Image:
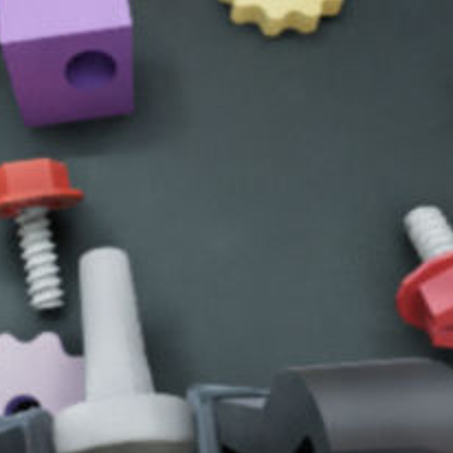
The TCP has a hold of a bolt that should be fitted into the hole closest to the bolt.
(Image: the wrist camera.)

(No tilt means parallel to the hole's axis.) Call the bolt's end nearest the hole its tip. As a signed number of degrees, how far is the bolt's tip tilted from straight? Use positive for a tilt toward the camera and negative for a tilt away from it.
-7°
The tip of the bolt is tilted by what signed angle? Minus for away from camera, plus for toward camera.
-7°
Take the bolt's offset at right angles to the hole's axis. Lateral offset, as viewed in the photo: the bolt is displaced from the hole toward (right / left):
Left
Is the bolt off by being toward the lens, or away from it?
Toward the lens, 4.3 mm.
